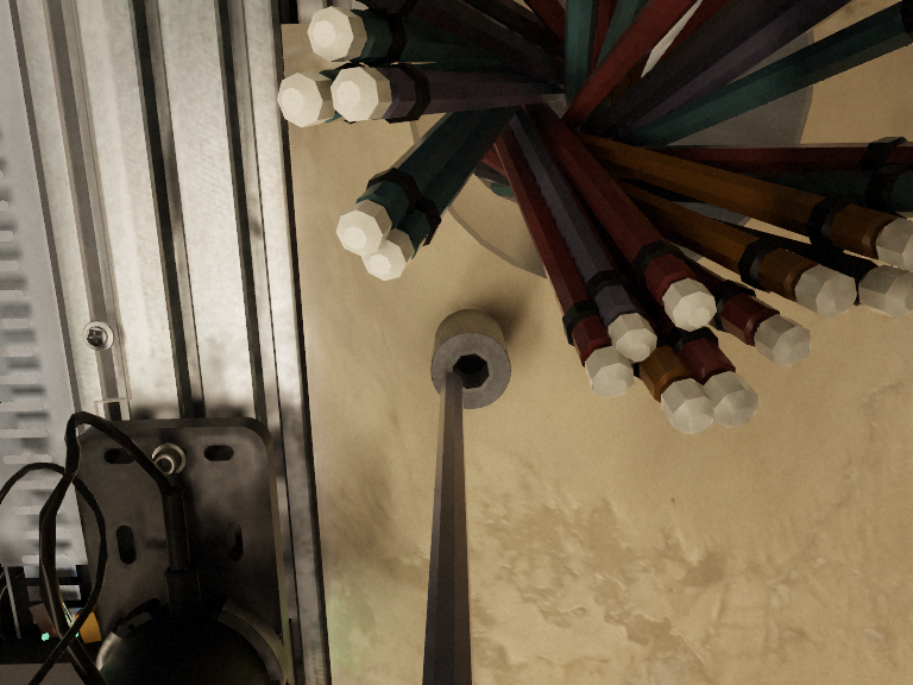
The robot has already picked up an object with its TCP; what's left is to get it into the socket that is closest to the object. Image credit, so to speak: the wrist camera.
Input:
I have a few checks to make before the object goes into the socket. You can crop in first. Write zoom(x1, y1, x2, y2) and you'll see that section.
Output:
zoom(390, 320, 520, 450)
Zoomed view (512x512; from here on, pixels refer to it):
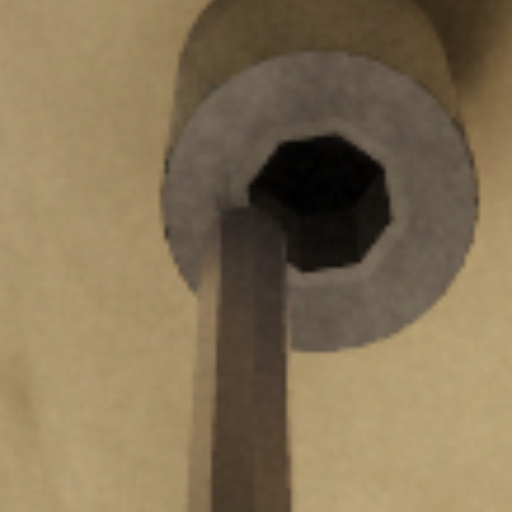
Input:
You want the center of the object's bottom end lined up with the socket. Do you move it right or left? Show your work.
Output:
Leading end at (244, 243), socket at (319, 203)
Gap along the axis ≈ 2.4 mm
Pushed straight in, it lands at (245, 235)
Its miss has a component of 75.5 px left
Scale that way ≈ 11.85 px/mm
Offset = 75.5 / 11.85 = 6.4 mm
Answer: Right
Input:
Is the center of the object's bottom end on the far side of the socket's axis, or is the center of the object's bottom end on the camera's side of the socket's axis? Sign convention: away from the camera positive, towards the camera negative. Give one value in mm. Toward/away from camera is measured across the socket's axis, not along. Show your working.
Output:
Leading end at (244, 243), socket at (319, 203)
Gap along the axis ≈ 2.4 mm
Pushed straight in, it lands at (245, 235)
Its miss has a component of 30.1 px away from the camera
Scale that way ≈ 11.39 px/mm
Offset = 30.1 / 11.39 = 2.6 mm
Answer: 2.6
